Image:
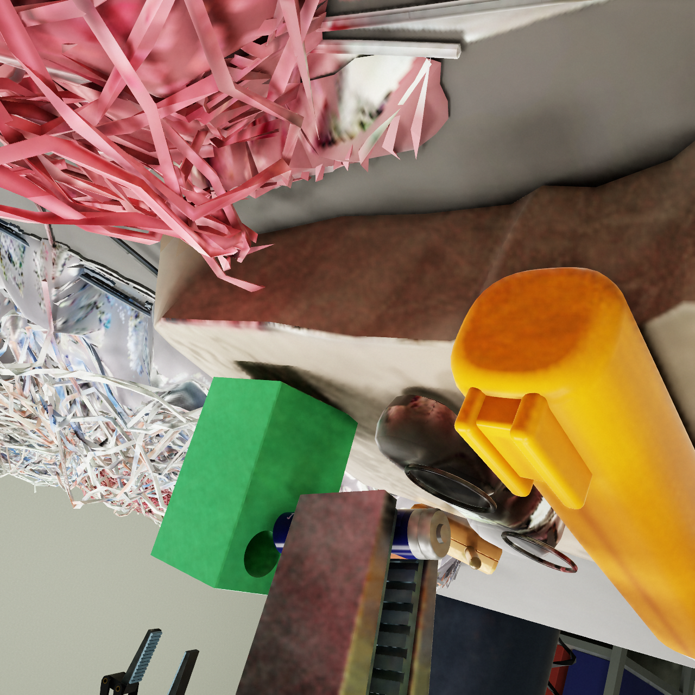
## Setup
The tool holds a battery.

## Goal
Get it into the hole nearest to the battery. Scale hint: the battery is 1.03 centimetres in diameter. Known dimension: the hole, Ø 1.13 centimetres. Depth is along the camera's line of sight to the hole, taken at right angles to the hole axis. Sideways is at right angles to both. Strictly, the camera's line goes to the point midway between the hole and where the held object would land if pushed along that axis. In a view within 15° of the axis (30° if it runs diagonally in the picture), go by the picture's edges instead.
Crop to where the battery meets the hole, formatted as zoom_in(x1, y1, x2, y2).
zoom_in(220, 450, 370, 600)
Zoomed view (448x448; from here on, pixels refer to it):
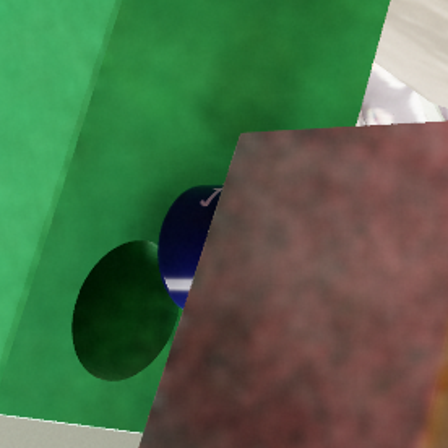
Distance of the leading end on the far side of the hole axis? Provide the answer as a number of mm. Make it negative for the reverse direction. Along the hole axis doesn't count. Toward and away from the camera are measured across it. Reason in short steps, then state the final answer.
Leading end at (195, 248), hole at (127, 310)
Gap along the axis ≈ 2.5 mm
Pushed straight in, it lands at (176, 242)
Its miss has a component of 21.6 px away from the camera
Scale that way ≈ 8.8 px/mm
Offset = 21.6 / 8.8 = 2.5 mm
Answer: 2.5
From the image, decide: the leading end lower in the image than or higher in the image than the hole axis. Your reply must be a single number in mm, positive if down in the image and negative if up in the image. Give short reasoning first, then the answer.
Leading end at (195, 248), hole at (127, 310)
Gap along the axis ≈ 2.5 mm
Pushed straight in, it lands at (176, 242)
Its miss has a component of 80.9 px up in the image
Scale that way ≈ 12.69 px/mm
Offset = 80.9 / 12.69 = 6.4 mm
Answer: -6.4
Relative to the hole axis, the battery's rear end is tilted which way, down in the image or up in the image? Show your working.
Leading end at (195, 248)
10 mm back along its center line: (287, 249)
If it were straight, that would be at (276, 277)
The difference has a component of 30.4 px up in the image
At about 13.11 px/mm, that's 30.4 / 13.11 = 2.3 mm
Its rear end leans asin(2.3 / 10) = 13° that way, so its leading end points down in the image
Answer: Up
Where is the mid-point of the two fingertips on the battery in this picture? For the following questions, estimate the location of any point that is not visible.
(442, 238)
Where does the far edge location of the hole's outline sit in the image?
(174, 326)
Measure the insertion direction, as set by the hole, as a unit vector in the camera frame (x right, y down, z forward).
[-0.72, 0.00, 0.69]
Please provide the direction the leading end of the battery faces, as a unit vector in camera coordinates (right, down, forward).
[-0.80, 0.18, 0.56]
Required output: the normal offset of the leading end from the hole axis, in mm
6.8
